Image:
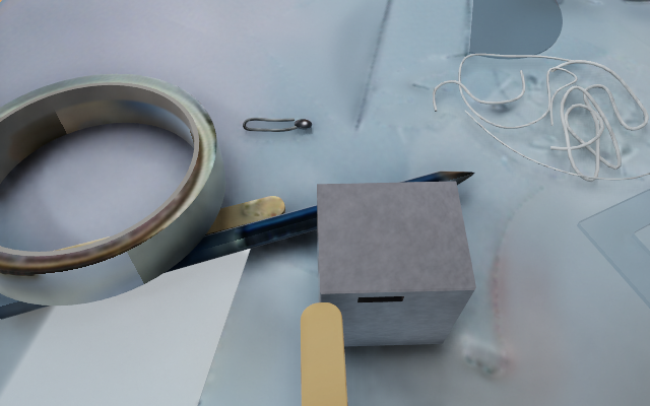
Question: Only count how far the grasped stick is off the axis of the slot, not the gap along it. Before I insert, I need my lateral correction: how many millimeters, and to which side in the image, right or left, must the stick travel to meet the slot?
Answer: 14.3 mm, right
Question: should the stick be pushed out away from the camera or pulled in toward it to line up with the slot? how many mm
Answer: pushed out away from the camera, 4.5 mm
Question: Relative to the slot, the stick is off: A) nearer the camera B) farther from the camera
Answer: A
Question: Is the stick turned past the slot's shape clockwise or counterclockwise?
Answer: counterclockwise
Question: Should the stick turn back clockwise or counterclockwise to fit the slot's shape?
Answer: clockwise
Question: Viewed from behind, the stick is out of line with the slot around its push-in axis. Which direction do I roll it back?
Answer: Clockwise
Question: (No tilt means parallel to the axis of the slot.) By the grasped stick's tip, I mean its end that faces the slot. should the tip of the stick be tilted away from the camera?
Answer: no
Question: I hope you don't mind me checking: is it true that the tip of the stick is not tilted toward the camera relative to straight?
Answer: Yes
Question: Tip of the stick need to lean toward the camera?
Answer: Yes
